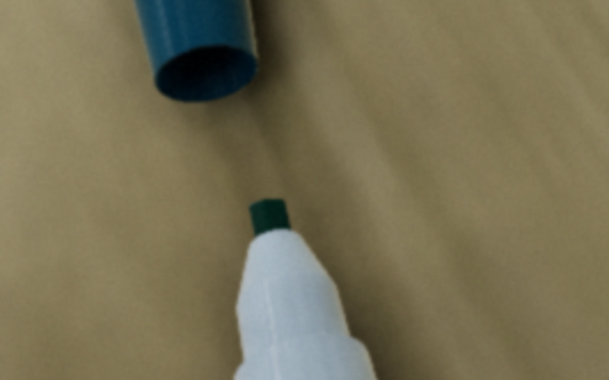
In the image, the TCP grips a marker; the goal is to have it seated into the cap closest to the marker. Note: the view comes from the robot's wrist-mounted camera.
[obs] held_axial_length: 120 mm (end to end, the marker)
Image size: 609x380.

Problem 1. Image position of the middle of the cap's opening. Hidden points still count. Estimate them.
(206,74)
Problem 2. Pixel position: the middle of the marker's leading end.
(262,198)
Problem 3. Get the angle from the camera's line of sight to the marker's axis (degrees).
56
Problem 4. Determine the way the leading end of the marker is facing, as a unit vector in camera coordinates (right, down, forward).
[-0.23, -0.74, 0.63]
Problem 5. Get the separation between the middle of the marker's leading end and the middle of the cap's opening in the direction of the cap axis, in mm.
19.4
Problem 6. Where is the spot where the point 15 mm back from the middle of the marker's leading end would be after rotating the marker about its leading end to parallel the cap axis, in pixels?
(285,307)
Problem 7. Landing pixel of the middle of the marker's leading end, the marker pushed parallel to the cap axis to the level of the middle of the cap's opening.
(234,69)
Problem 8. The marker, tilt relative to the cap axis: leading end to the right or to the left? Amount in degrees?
0°
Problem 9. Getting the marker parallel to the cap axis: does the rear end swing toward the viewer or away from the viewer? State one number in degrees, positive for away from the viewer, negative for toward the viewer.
7
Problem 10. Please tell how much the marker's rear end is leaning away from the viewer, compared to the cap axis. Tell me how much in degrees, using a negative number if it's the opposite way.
-7
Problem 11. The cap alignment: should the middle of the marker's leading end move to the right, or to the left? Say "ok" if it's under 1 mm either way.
left
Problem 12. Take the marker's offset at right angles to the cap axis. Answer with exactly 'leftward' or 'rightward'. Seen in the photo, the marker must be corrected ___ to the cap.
leftward
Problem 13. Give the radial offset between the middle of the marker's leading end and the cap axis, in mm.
3.7
